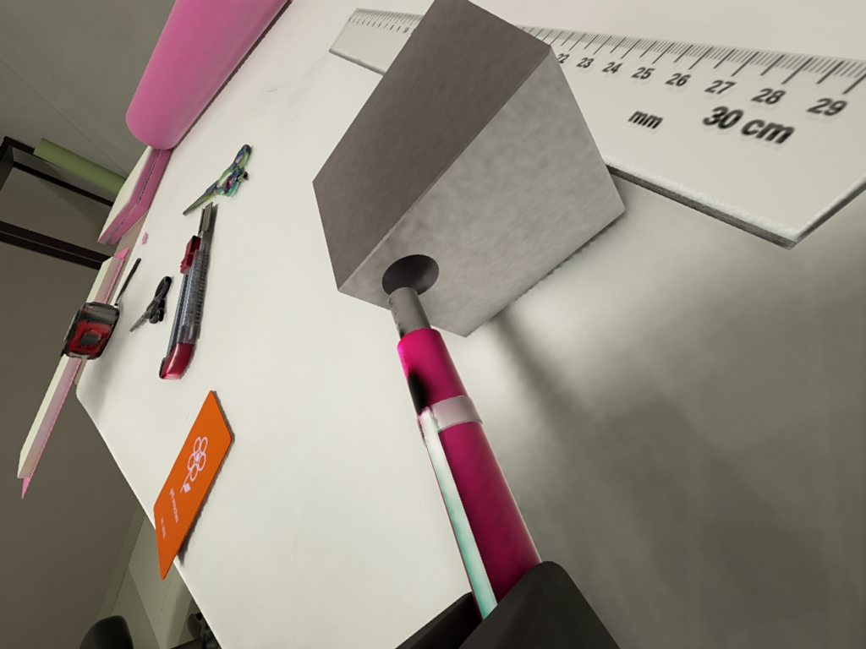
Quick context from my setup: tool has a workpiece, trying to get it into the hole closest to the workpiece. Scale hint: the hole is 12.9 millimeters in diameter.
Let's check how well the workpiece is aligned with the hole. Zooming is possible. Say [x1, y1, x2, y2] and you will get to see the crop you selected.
[310, 200, 500, 390]
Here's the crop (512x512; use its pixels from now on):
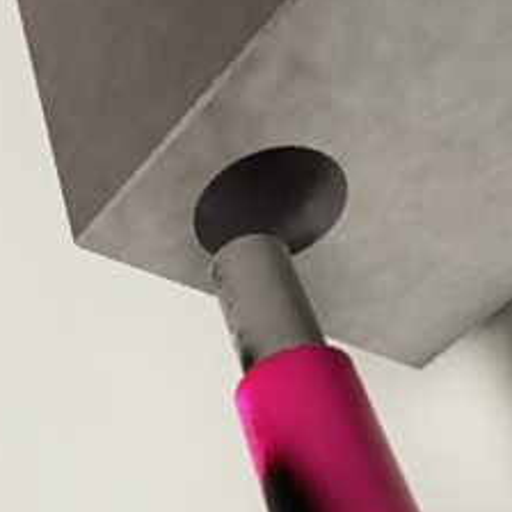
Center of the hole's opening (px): (272, 209)
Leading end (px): (247, 259)
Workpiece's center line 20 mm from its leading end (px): (321, 456)
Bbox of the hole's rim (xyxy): [192, 145, 347, 265]
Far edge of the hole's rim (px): (290, 257)
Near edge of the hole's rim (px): (251, 153)
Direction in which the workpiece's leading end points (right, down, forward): [-0.32, -0.75, 0.58]
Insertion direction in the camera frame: [-0.33, -0.77, 0.55]
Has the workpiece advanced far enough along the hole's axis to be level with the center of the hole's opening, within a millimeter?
Yes
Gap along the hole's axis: 0.2 mm
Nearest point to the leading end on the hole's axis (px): (272, 210)
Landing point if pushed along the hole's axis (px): (247, 258)
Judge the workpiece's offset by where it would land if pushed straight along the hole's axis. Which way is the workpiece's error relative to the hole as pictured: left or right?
Left
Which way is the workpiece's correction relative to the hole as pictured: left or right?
Right
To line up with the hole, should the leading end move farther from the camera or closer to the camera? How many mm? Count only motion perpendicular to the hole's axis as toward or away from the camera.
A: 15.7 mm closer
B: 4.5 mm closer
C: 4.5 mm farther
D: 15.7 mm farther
B
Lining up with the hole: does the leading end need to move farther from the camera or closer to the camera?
Closer
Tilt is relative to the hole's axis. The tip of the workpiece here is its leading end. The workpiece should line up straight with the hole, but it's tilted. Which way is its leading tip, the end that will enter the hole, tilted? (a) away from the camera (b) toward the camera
a
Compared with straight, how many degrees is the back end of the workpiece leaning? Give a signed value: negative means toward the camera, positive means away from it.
-2°
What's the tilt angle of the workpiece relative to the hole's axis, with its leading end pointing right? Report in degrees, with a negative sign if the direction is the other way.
0
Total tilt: 2°
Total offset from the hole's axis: 5.7 mm
